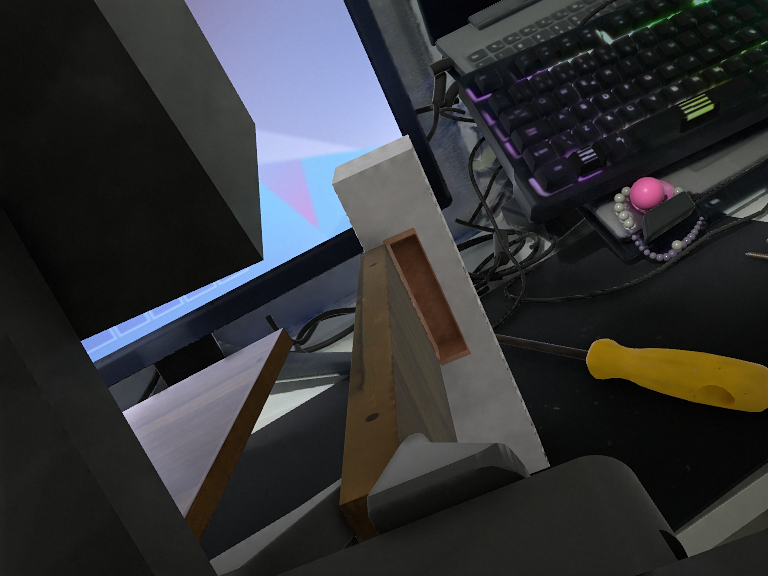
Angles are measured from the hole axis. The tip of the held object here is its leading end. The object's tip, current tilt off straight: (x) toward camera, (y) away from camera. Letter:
y
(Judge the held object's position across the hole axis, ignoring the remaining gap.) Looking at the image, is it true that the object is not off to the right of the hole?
Yes
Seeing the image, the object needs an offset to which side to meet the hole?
The right
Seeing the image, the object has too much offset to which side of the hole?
The left
